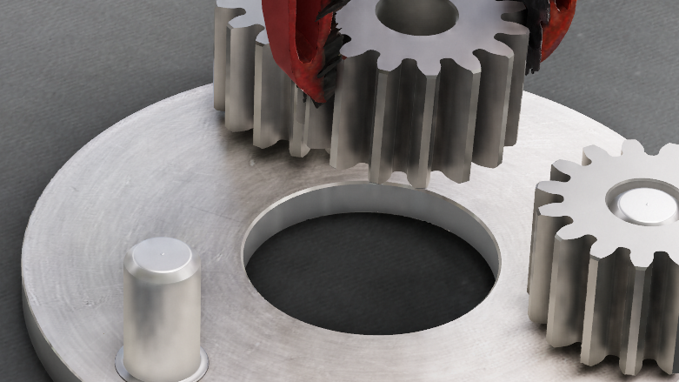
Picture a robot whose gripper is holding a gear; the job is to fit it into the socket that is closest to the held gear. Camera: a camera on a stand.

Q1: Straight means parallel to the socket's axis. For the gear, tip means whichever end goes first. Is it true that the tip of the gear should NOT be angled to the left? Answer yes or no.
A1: yes
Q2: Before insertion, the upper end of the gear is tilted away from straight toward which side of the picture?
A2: Right
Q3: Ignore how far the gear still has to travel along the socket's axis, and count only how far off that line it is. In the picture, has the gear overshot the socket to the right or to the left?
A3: It has overshot to the right.
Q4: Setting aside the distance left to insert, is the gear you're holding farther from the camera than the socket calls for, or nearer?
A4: Nearer
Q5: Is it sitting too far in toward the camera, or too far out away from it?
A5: Too far in toward the camera
